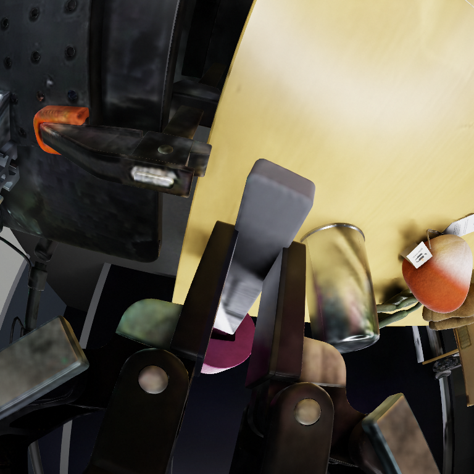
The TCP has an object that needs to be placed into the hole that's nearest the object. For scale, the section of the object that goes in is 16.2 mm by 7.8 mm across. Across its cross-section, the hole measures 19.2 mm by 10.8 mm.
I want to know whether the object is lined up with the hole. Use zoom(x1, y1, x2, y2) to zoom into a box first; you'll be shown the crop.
zoom(170, 270, 270, 370)
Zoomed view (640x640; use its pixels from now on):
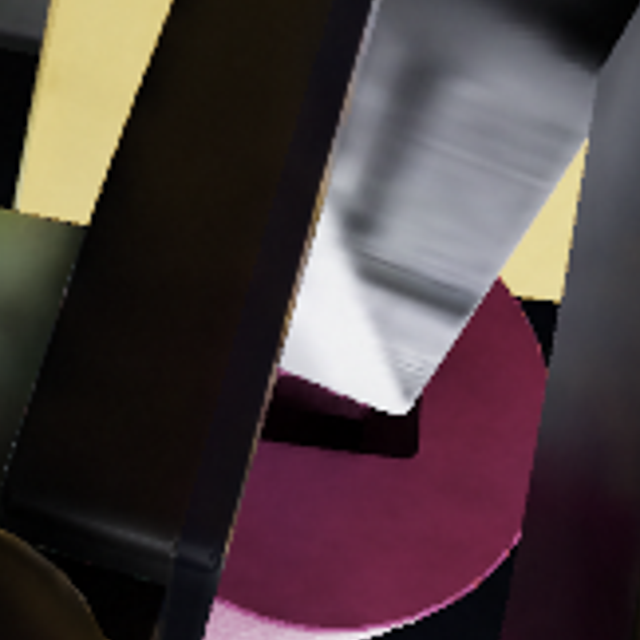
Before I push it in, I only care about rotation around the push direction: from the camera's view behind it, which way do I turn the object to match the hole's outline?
Counterclockwise
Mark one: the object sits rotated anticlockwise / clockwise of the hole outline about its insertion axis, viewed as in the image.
clockwise
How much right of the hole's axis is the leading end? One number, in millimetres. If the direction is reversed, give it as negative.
1.2
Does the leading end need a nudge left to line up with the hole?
yes
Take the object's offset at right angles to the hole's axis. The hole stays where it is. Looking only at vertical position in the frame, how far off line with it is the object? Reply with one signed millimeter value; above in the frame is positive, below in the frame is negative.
+4.2 mm
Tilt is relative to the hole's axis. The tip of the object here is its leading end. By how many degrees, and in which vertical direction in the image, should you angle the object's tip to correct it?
2° down
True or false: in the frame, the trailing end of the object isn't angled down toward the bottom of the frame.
False
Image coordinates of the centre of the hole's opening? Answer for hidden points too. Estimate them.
x=330, y=399
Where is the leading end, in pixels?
x=344, y=358
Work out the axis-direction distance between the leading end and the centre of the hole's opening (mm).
1.0 mm
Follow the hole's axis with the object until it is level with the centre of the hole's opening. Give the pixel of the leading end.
x=342, y=361
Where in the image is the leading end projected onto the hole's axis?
x=332, y=396
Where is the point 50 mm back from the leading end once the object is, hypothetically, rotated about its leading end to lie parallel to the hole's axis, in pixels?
x=501, y=179
